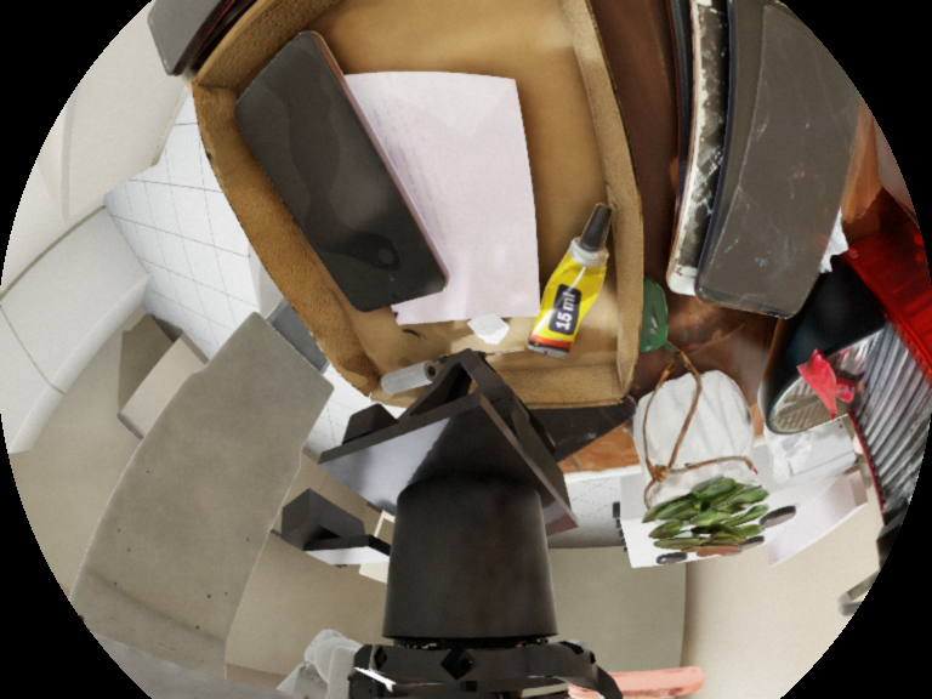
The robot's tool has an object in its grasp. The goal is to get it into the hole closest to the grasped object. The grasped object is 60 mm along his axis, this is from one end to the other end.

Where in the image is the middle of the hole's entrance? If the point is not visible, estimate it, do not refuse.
(431, 371)
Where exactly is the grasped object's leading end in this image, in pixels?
(441, 360)
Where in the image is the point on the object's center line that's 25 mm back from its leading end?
(472, 356)
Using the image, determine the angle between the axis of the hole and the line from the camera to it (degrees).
52
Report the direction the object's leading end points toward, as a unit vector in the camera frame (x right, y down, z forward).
[-0.79, 0.12, 0.60]
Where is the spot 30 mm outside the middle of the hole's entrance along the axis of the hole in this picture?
(469, 359)
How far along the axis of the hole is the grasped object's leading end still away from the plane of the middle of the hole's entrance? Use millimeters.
4.8 mm
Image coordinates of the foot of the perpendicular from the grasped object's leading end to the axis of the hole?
(437, 369)
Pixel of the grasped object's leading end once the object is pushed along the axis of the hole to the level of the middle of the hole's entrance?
(436, 361)
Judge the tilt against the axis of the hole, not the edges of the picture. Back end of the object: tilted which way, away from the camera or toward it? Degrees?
Toward the camera, 5°
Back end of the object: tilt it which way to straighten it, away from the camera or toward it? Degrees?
Away from the camera, 5°
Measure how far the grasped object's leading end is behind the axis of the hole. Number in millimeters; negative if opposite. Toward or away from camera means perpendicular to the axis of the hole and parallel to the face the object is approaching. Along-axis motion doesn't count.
7.6
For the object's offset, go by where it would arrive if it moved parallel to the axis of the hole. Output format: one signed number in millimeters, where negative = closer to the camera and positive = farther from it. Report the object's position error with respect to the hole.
7.6
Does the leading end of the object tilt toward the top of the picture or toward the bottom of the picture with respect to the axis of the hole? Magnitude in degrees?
8° up
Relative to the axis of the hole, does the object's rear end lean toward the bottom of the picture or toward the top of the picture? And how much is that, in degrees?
8° down
